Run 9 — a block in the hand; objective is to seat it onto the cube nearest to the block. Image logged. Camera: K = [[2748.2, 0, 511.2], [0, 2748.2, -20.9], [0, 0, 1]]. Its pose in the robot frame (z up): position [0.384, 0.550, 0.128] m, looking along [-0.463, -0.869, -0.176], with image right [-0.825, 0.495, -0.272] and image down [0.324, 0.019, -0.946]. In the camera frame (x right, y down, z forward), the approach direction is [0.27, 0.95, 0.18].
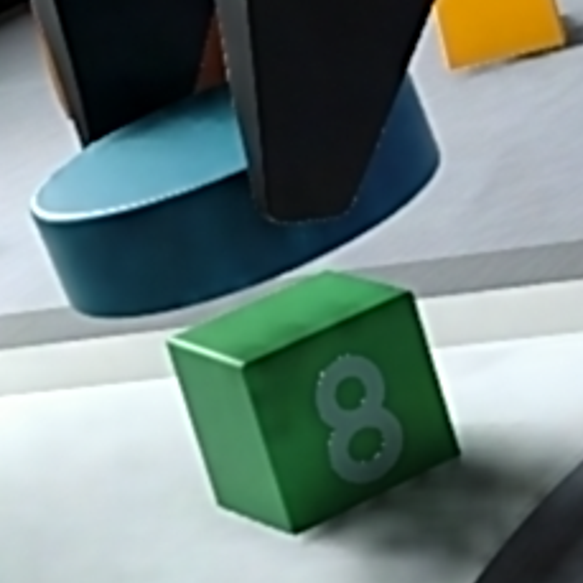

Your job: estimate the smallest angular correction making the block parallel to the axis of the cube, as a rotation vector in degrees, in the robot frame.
[0, -5, 0]

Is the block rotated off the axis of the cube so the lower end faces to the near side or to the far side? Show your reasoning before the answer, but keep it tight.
Lower end at (256, 228)
10 mm back along its center line: (228, 159)
If it were straight, that would be at (234, 156)
The difference has a component of 0.4 px to the near side
At about 1.62 px/mm, that's 0.4 / 1.62 = 0.2 mm
Its top leans asin(0.2 / 10) = 1° that way, so its lower end points to the far side
So: far side

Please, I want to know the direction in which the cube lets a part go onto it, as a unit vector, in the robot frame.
[0.00, 0.00, -1.00]

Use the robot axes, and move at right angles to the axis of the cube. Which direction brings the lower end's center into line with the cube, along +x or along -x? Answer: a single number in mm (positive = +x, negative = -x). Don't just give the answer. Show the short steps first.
Move right ≈ 0.4 mm, along [-0.93, 0.36, 0.00]
Move to the far side ≈ 16.6 mm, along [-0.36, -0.93, 0.00]
x: 0.4 × -0.93 + 16.6 × -0.36 = -6.3 mm
So: -6.3

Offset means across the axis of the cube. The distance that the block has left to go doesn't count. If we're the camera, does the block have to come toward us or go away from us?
away from us

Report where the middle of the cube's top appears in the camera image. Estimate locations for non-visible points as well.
(286, 313)

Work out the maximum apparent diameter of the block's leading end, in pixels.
401 px

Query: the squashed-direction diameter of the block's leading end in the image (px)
104 px

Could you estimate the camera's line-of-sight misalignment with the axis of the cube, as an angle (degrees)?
75°

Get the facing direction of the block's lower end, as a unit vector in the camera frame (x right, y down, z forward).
[0.34, 0.92, 0.21]

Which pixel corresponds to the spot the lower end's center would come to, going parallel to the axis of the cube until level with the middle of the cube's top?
(293, 347)
